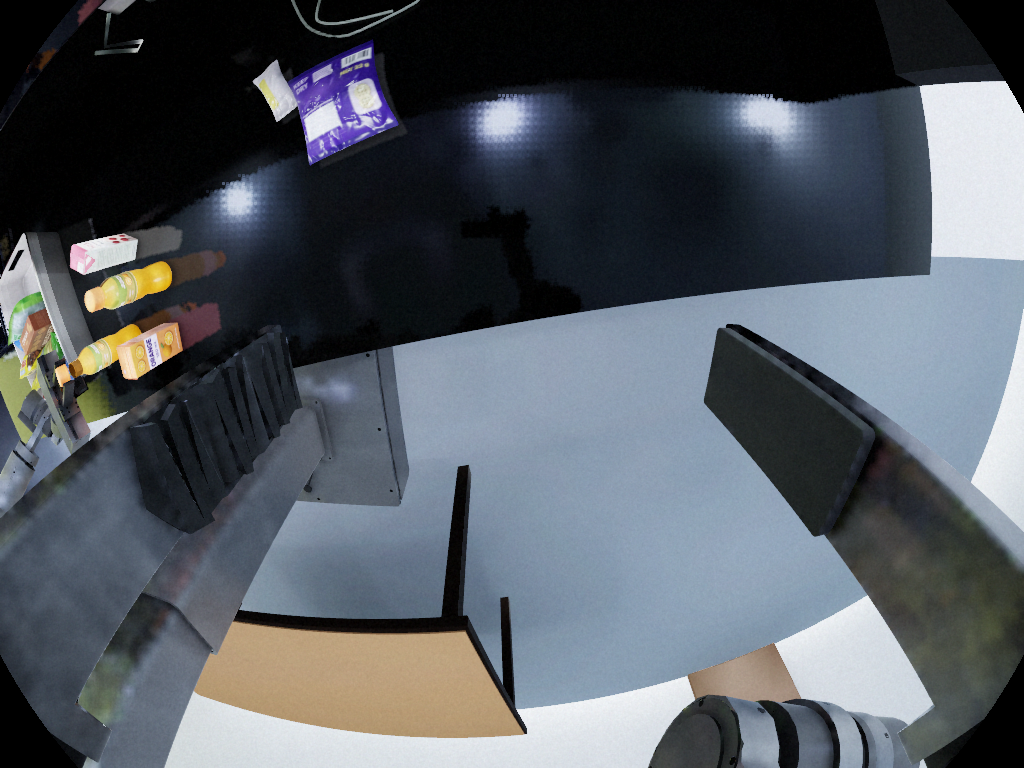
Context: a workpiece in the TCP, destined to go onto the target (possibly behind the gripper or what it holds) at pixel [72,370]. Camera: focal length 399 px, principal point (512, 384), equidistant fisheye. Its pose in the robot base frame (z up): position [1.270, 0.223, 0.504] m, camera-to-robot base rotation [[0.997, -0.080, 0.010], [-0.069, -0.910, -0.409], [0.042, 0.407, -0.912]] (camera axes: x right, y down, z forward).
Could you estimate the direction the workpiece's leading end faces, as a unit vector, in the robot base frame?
[0.30, -0.03, -0.95]
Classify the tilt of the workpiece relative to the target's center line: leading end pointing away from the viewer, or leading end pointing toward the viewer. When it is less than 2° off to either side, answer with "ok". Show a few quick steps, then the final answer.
If it were straight, the workpiece would be seen about 63° from end-on
It's seen about 81° from end-on
Its tail end leans 81 - 63 = 18° away from the viewer, so its leading end points toward the viewer
Final answer: toward
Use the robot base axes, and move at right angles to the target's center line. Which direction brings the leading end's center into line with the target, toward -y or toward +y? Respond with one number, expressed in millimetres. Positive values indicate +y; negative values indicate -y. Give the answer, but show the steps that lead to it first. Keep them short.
Move toward the bottom of the picture ≈ -0.1 mm, along [0.11, -0.99, 0.00]
Move away from the viewer ≈ -7.7 mm, along [-0.99, -0.11, 0.00]
y: -0.1 × -0.99 + -7.7 × -0.11 = 0.9 mm
Final answer: 0.9
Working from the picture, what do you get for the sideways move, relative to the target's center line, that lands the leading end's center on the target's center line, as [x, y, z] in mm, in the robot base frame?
[7.6, 1.0, 0.0]
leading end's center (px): (67, 373)
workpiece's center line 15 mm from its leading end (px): (60, 377)
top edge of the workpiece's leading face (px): (64, 363)
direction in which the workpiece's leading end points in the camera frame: [0.26, -0.38, 0.89]
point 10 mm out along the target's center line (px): (67, 373)
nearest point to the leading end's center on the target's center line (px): (69, 372)
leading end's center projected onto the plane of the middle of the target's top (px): (70, 371)
